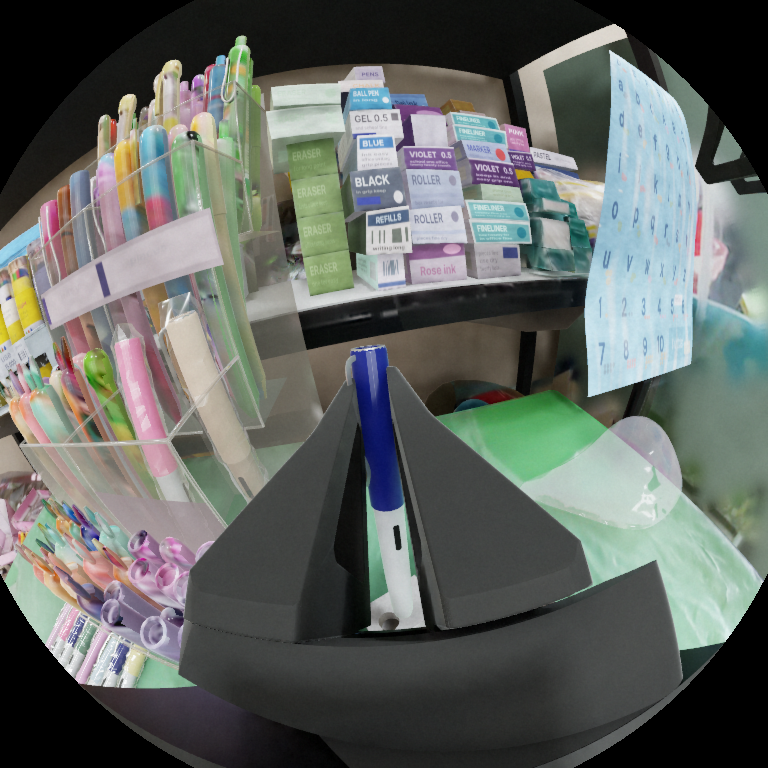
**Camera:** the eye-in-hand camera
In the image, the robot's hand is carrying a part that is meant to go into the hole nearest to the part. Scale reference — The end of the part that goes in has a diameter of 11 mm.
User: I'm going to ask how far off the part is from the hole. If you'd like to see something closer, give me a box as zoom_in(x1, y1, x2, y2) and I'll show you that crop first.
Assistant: zoom_in(350, 550, 450, 650)
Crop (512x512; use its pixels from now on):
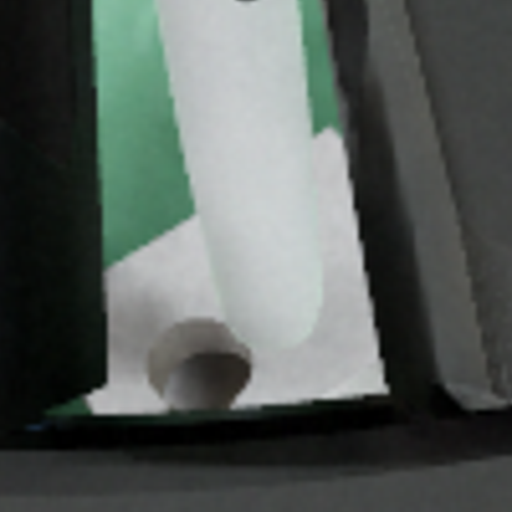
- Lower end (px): (273, 322)
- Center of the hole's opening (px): (199, 364)
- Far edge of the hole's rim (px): (183, 320)
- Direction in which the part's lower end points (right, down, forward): [0.11, 0.97, 0.22]
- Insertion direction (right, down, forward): [0.12, 0.87, 0.49]
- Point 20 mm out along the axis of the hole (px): (178, 320)
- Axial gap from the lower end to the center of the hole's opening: 16.9 mm
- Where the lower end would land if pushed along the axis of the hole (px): (283, 359)

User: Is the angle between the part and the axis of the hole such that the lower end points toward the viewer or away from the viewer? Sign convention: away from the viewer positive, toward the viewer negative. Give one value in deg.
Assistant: -15.5

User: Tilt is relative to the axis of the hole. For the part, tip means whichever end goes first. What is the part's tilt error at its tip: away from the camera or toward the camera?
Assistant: The tip is off by 15.5° toward the camera.

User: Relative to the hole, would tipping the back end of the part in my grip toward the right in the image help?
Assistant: No

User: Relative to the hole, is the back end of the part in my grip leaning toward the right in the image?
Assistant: Yes
